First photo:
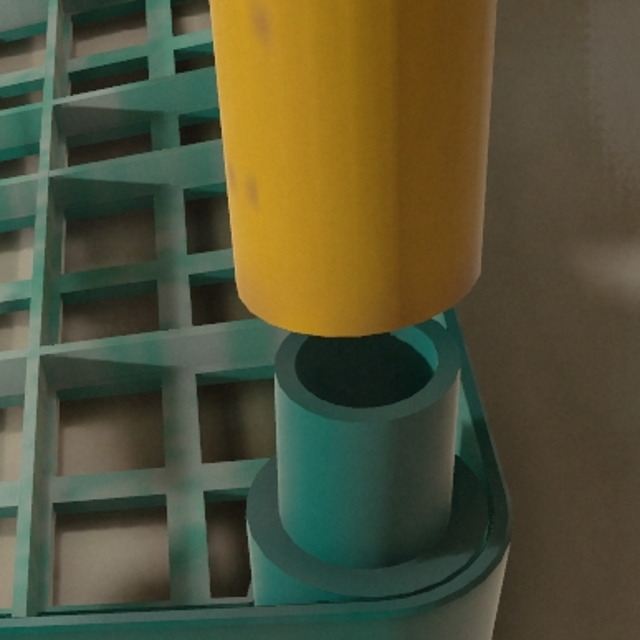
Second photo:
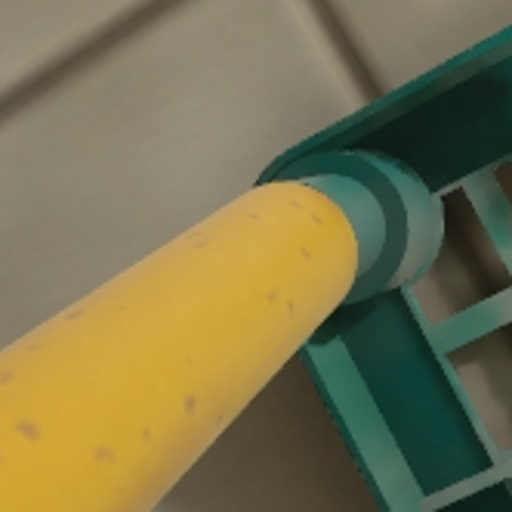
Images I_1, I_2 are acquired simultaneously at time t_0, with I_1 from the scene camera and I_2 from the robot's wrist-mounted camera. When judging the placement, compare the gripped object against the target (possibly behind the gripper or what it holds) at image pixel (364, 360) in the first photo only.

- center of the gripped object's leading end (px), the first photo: (353, 270)
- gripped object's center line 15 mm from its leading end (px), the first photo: (350, 114)
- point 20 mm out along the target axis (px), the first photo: (367, 186)
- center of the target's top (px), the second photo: (291, 237)
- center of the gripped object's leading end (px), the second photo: (284, 253)
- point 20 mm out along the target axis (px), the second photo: (250, 246)
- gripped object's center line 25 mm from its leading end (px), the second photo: (242, 289)
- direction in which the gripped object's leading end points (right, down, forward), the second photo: [0.40, -0.15, 0.91]
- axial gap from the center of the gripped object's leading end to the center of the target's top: 9 mm
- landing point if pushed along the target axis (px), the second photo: (303, 249)
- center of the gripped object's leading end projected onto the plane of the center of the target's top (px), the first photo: (353, 345)
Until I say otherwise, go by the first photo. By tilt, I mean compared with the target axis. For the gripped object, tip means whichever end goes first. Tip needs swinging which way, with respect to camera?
Away from the camera.
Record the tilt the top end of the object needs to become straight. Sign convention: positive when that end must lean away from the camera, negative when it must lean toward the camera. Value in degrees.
-7°
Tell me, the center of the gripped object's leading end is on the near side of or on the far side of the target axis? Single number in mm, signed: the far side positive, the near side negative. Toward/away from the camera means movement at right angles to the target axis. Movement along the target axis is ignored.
+2
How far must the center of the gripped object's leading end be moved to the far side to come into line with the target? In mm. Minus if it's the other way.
-2
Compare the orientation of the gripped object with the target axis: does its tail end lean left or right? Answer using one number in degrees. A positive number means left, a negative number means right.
+1
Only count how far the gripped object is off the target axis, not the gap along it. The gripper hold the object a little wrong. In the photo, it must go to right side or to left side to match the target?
Right side
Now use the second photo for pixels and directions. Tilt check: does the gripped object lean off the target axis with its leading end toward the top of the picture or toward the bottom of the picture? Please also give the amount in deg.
7 degrees up
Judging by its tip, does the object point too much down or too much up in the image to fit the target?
up
